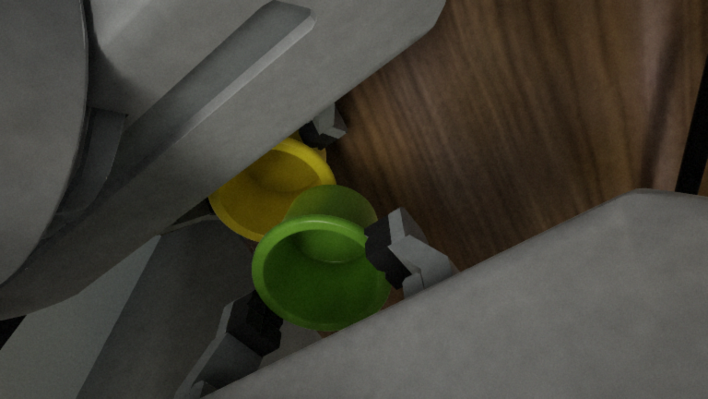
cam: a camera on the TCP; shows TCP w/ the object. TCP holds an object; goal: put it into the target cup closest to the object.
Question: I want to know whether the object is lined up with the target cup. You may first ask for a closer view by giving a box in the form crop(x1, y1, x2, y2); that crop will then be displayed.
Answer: crop(120, 0, 500, 380)
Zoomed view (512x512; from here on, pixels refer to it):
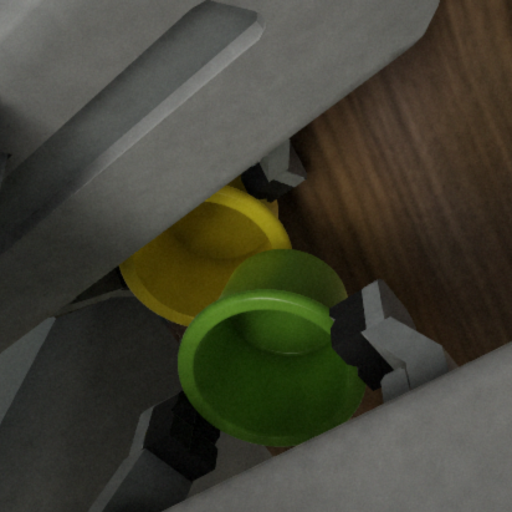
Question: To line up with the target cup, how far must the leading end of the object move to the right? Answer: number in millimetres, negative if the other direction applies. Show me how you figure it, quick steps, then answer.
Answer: Leading end at x=286, y=303, target cup at x=205, y=264
Gap along the axis ≈ 4.3 mm
Pushed straight in, it lands at x=286, y=295
Its miss has a component of 85.3 px to the right
Scale that way ≈ 3.16 px/mm
Offset = 85.3 / 3.16 = 27.0 mm
Answer: -27.0
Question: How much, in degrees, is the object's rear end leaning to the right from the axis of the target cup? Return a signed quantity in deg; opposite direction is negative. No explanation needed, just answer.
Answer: -5
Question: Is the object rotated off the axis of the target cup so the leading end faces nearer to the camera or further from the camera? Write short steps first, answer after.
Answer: If it were straight, the object would be seen about 39° from end-on
It's seen about 32° from end-on
Its rear end leans 39 - 32 = 7° nearer to the camera, so its leading end points further from the camera
Answer: further
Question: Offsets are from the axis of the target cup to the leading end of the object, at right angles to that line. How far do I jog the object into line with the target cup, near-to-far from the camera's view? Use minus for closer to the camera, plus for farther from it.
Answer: -7.4 mm
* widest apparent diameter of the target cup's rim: 145 px
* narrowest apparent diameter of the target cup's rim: 115 px
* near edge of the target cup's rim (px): x=211, y=202
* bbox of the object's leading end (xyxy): [225, 247, 348, 354]
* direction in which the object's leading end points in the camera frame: [0.07, -0.47, 0.88]
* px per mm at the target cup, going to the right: 3.2
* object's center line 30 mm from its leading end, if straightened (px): x=282, y=371
